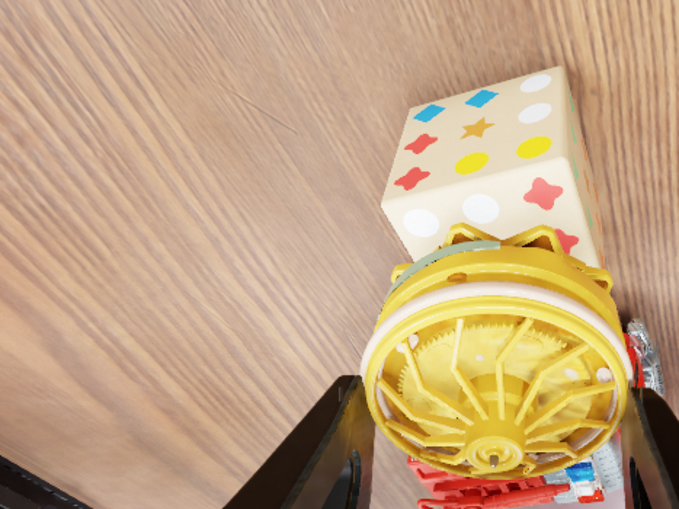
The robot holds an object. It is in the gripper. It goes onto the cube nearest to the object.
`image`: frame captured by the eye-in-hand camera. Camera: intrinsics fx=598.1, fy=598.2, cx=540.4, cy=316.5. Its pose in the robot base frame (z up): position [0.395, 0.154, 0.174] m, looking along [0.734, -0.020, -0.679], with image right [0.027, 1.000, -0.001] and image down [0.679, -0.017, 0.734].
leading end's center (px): x=503, y=316
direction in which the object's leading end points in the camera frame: [-0.01, -0.65, 0.76]

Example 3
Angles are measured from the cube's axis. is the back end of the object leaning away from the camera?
no

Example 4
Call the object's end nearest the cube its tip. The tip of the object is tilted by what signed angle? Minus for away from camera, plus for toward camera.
-6.5°

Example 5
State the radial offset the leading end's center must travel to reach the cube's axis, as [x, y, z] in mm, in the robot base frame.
[13.7, -2.6, 0.0]
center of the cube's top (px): x=503, y=256

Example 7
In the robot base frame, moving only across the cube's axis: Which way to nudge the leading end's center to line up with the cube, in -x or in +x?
+x

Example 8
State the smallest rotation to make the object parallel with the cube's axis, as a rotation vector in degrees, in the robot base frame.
[1, 6, 0]

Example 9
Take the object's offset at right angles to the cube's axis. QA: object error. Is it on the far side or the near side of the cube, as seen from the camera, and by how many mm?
Near side, 13.9 mm

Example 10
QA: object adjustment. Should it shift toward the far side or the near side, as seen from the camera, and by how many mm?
Far side, 13.9 mm
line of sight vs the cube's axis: 41.5°
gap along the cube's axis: 35.4 mm
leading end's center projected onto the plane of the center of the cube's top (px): x=509, y=215
